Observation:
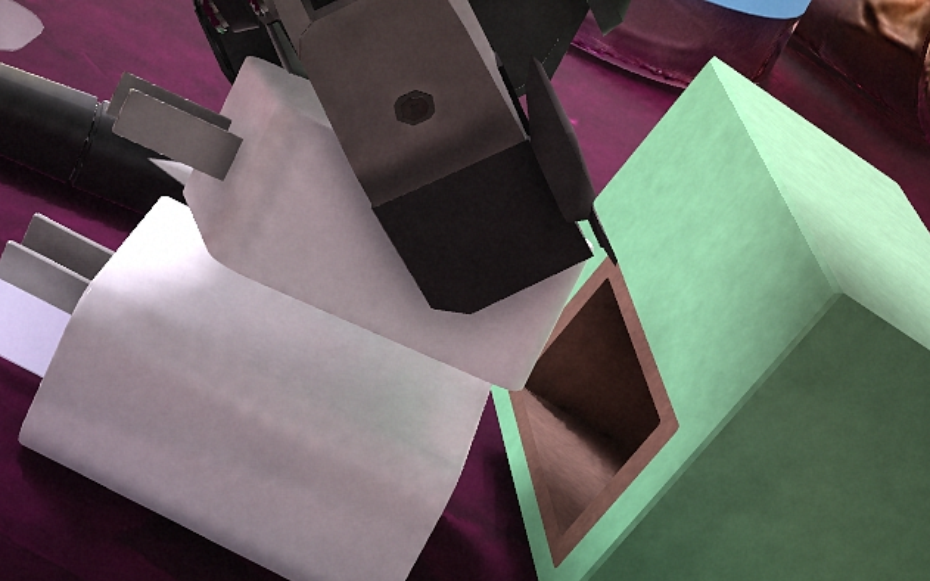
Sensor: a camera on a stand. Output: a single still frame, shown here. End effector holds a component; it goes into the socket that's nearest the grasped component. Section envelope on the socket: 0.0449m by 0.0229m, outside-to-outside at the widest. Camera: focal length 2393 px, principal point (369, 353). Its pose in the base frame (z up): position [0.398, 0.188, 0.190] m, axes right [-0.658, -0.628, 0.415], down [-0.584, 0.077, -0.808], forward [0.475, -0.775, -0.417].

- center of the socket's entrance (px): (585, 401)
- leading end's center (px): (528, 284)
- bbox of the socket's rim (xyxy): [518, 276, 661, 537]
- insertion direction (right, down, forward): [0.81, 0.48, 0.34]
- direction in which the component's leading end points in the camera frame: [0.88, 0.38, 0.28]
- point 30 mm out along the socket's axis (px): (425, 302)
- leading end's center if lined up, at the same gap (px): (459, 323)
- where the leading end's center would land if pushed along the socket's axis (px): (657, 366)

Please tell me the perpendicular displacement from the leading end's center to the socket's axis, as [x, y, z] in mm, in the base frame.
[9.7, -4.8, -14.0]

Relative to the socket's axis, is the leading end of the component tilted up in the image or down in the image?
up

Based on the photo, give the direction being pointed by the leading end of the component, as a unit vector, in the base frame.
[-0.67, -0.74, -0.06]

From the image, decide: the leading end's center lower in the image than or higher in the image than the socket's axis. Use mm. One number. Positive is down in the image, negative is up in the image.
-9.9

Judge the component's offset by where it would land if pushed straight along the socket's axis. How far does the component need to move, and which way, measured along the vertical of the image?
9.9 mm toward the bottom

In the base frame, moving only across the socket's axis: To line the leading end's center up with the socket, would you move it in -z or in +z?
-z

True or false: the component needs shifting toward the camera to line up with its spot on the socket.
False

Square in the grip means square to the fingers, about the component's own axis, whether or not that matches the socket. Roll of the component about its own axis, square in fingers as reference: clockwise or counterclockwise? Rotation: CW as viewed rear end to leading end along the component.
counterclockwise

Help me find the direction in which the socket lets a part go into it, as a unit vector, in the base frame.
[-0.65, -0.73, -0.20]

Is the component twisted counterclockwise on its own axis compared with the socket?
yes

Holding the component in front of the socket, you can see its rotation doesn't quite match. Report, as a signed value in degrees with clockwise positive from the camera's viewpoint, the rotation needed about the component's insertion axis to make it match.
+13 degrees

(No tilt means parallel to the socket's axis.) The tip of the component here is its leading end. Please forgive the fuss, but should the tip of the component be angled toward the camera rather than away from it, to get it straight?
No

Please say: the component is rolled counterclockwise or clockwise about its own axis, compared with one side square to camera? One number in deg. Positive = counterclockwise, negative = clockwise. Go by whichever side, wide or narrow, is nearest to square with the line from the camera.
-8
